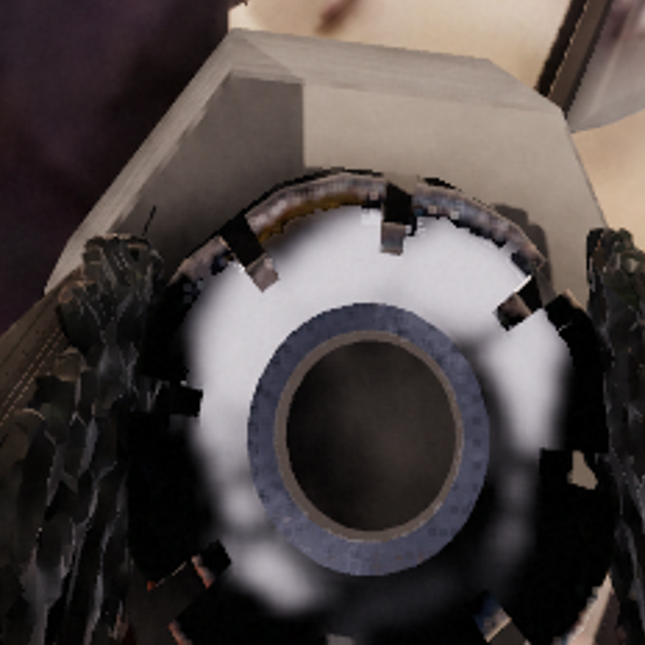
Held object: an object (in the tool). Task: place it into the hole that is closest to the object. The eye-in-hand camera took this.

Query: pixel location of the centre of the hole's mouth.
[360, 385]
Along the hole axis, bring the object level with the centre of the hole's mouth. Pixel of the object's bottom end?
[359, 385]
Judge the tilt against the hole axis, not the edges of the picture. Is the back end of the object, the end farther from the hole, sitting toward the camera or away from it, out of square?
Toward the camera
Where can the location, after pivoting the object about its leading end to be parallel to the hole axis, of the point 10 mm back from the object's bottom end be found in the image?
[386, 494]
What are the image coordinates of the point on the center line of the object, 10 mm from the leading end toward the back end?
[369, 432]
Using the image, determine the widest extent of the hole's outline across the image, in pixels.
449
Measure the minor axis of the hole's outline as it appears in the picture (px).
419
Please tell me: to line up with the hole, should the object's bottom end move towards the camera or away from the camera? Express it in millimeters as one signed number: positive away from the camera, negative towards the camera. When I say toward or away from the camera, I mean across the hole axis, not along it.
0
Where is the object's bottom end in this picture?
[370, 432]
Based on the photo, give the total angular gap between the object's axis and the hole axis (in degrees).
26
